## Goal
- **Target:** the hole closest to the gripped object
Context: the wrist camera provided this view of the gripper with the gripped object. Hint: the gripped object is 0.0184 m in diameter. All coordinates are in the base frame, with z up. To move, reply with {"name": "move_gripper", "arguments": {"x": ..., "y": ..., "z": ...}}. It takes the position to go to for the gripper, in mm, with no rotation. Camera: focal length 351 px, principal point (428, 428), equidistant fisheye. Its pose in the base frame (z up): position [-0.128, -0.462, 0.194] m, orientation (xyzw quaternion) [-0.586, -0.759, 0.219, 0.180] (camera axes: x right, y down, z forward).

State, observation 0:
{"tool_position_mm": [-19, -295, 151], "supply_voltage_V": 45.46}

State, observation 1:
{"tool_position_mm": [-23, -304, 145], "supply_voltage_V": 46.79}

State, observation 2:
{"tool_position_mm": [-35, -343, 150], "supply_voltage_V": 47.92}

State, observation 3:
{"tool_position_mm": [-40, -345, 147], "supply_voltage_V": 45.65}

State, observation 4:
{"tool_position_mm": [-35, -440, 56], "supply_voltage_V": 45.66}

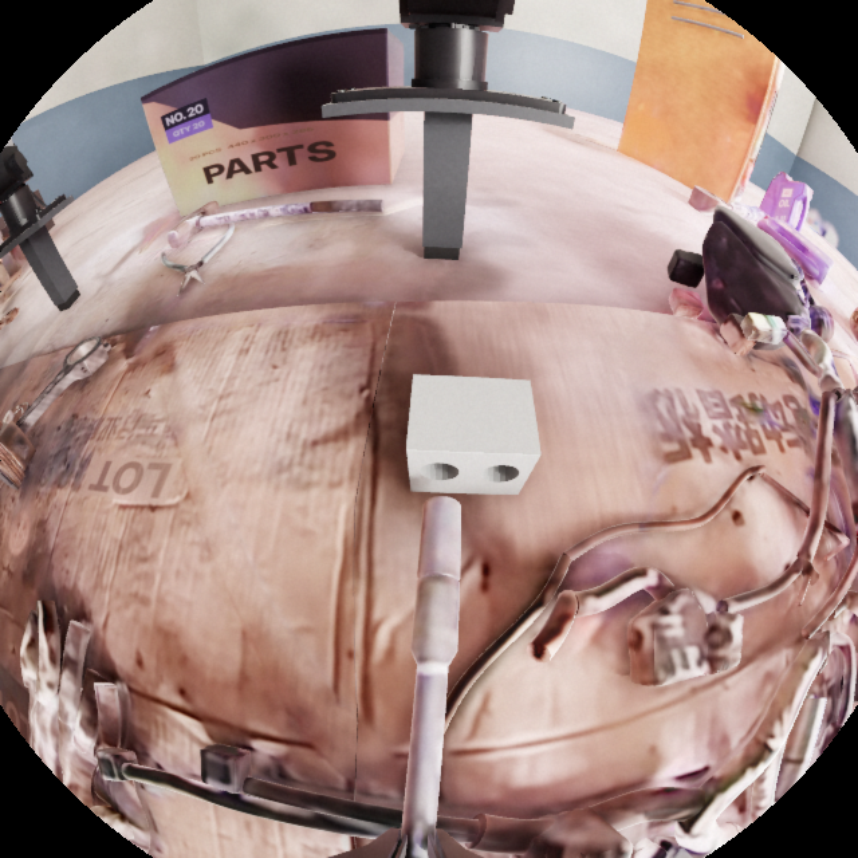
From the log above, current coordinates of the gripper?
[-35, -440, 56]

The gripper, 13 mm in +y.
{"name": "move_gripper", "arguments": {"x": -35, "y": -427, "z": 56}}

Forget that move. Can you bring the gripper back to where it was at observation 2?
{"name": "move_gripper", "arguments": {"x": -35, "y": -343, "z": 150}}
